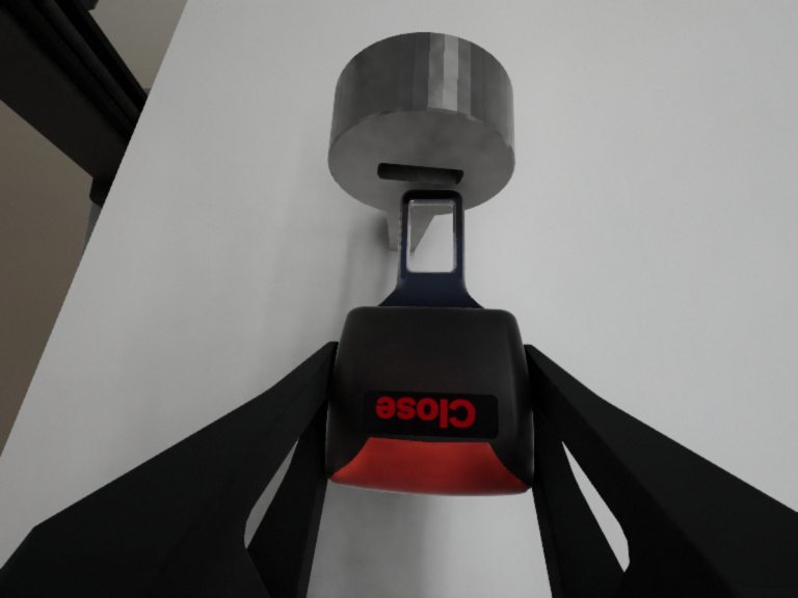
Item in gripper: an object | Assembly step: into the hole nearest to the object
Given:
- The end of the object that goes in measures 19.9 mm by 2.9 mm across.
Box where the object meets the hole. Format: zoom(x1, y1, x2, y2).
zoom(260, 110, 590, 440)
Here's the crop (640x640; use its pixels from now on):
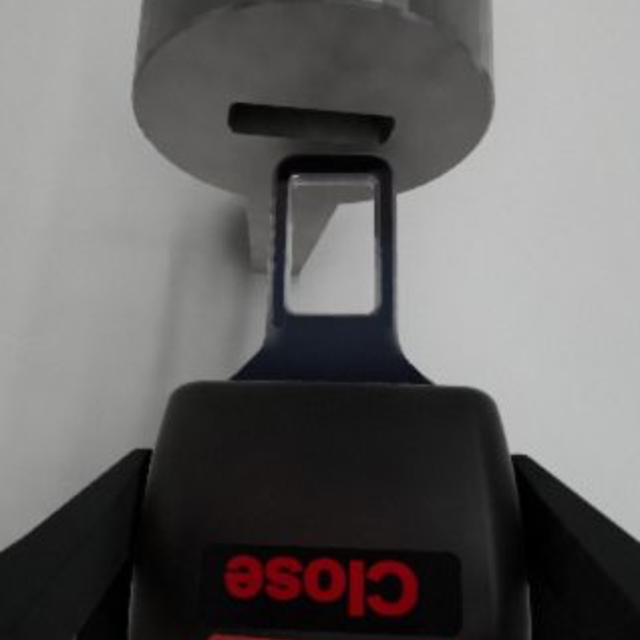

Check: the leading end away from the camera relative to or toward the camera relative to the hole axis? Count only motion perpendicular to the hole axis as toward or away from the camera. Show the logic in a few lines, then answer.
Leading end at (334, 155), hole at (310, 125)
Gap along the axis ≈ 0.9 mm
Pushed straight in, it lands at (334, 151)
Its miss has a component of 25.5 px away from the camera
Scale that way ≈ 3.41 px/mm
Offset = 25.5 / 3.41 = 7.5 mm
=> away

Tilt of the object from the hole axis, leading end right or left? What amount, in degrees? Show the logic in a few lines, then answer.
Leading end at (334, 155)
50 mm back along its center line: (329, 457)
If it were straight, that would be at (324, 460)
The difference has a component of 4.2 px right
At about 6.9 px/mm, that's 4.2 / 6.9 = 0.6 mm
Its rear end leans asin(0.6 / 50) = 1° that way, so its leading end points left
=> left, 1°

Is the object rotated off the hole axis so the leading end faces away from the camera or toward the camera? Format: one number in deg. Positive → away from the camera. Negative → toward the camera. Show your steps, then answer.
If it were straight, the object would be seen about 60° from end-on
It's seen about 57° from end-on
Its rear end leans 60 - 57 = 3° toward the camera, so its leading end points away from the camera
=> 3

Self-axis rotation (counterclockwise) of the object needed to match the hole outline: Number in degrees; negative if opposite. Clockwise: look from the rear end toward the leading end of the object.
-8

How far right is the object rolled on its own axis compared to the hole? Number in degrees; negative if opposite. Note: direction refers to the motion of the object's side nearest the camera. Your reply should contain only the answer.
-8

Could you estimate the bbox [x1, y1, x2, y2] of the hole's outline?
[227, 103, 394, 145]

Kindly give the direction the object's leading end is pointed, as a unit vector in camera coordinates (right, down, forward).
[0.04, -0.95, 0.31]
